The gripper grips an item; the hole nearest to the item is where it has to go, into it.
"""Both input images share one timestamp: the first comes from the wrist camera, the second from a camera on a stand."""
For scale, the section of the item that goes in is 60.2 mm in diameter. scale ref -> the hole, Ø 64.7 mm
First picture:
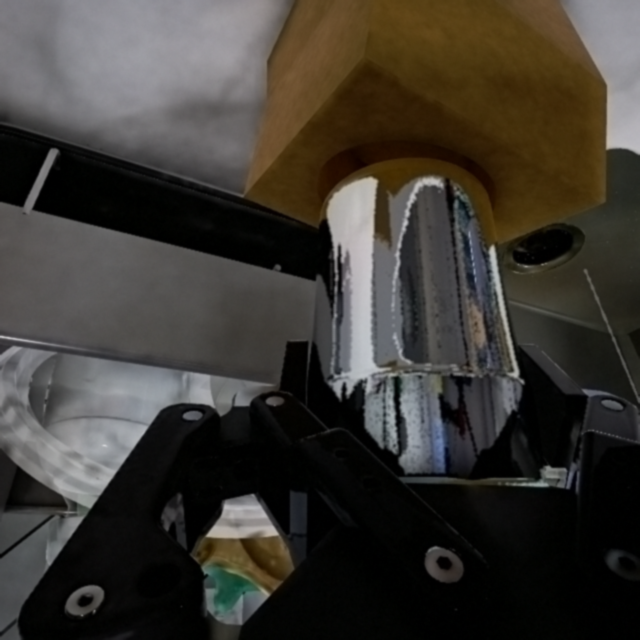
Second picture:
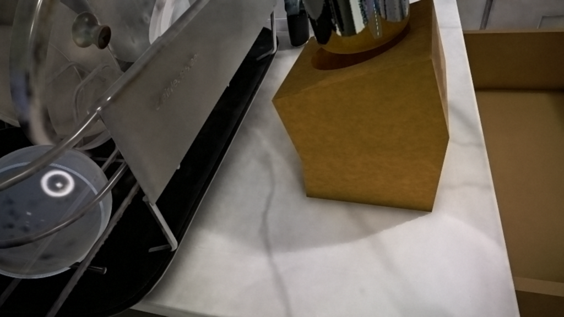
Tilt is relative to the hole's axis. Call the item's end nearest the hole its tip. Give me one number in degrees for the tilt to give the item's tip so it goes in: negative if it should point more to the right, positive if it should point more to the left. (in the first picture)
-10°
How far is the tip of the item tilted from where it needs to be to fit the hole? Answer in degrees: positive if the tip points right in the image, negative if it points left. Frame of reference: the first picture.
-10°
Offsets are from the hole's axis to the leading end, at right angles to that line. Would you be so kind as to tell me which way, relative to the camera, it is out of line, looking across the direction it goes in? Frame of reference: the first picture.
Toward the camera
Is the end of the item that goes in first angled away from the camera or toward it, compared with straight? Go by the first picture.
away
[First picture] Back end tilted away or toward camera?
toward
